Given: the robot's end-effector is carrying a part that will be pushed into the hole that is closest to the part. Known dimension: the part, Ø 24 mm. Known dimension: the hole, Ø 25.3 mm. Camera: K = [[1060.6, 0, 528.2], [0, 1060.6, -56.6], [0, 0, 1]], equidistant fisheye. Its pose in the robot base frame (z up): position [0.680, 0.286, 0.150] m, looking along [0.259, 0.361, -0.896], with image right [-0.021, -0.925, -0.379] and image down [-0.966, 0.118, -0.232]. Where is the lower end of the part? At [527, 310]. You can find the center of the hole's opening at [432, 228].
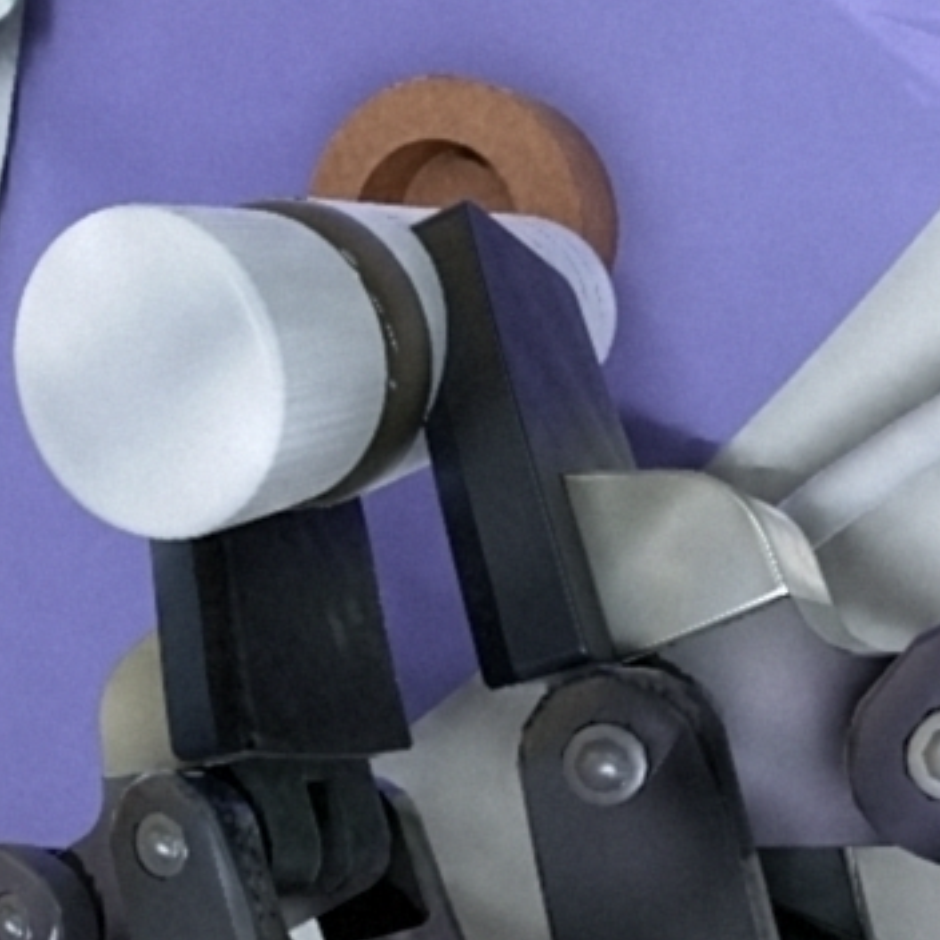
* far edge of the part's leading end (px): [440, 318]
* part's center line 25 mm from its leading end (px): [451, 325]
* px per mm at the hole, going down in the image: 7.2
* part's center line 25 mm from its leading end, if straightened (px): [434, 330]
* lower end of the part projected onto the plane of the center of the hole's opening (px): [547, 306]
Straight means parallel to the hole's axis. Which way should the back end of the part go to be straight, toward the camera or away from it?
Away from the camera, by 4°.
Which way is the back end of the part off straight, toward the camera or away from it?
Toward the camera, by 4°.
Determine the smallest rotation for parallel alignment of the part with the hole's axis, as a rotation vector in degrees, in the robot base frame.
[-4, -1, 0]
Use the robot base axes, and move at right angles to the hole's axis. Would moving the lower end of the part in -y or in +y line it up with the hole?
+y
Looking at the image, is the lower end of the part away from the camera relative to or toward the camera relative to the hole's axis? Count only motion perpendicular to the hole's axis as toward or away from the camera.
toward
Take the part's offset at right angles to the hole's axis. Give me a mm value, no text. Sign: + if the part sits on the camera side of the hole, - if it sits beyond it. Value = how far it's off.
15.6
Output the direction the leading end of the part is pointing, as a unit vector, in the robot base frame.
[-0.02, 0.08, -1.00]
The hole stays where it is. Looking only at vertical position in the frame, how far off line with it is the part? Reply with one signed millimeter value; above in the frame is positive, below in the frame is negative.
-12.0 mm
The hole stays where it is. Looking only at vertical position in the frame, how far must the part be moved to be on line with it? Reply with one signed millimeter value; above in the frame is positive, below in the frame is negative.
+12.0 mm
